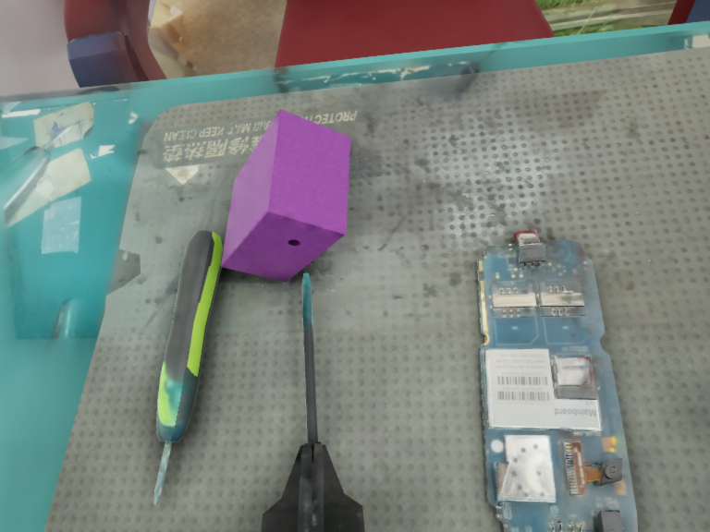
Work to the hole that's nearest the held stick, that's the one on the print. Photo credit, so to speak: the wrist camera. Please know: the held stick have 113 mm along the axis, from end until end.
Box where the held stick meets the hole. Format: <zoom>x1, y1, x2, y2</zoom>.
<zoom>220, 210, 390, 380</zoom>
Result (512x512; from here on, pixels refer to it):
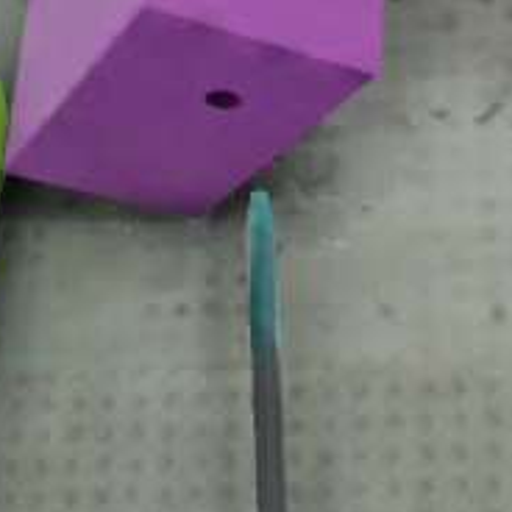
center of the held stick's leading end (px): (258, 193)
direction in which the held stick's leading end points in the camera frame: [-0.07, -0.95, 0.32]

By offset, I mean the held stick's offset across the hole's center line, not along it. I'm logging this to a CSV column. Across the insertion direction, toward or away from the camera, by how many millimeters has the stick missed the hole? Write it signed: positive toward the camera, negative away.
-5

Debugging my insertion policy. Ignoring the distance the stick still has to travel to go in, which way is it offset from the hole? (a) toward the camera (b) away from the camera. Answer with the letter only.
b

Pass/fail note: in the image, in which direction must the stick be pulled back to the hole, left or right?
Left
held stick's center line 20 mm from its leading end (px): (264, 346)
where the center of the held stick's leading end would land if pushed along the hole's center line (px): (264, 119)
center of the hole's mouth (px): (223, 99)

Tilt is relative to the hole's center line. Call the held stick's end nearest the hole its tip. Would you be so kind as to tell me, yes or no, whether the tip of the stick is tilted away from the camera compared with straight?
No

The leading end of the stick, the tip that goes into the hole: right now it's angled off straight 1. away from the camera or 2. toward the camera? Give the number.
2
